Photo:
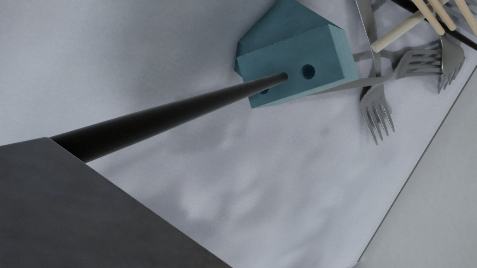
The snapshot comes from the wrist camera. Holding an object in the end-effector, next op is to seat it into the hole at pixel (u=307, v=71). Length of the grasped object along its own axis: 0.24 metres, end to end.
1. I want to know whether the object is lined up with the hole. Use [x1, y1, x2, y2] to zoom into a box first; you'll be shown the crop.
[250, 20, 350, 120]
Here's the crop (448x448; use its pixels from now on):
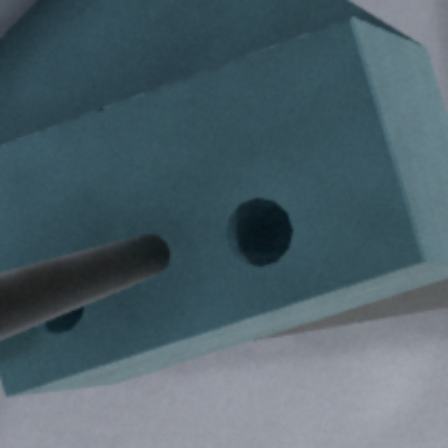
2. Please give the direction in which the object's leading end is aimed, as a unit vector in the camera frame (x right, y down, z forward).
[0.32, -0.18, 0.93]
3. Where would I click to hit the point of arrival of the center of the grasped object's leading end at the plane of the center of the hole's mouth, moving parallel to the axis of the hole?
(181, 255)
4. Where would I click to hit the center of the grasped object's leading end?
(151, 254)
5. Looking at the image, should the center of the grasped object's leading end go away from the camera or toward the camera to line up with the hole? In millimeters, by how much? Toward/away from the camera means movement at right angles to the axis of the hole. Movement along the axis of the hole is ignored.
Toward, 8 mm
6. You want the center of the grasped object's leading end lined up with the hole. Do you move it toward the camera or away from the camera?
Toward
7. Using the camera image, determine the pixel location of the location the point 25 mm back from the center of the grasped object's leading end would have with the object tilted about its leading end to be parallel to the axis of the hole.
(73, 252)
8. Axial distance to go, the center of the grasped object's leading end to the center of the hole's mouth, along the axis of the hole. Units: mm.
Hard to tell from nearly end-on: roughly 0 to 28 mm. A look from the side would settle it.
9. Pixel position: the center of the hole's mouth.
(259, 232)
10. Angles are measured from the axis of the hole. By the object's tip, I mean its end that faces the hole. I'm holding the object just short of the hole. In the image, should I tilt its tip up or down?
Down
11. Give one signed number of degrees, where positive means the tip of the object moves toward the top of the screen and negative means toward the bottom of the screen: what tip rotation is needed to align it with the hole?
-5
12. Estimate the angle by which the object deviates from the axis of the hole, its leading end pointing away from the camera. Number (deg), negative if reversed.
+3
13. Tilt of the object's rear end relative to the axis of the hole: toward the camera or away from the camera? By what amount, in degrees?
Toward, 3 degrees
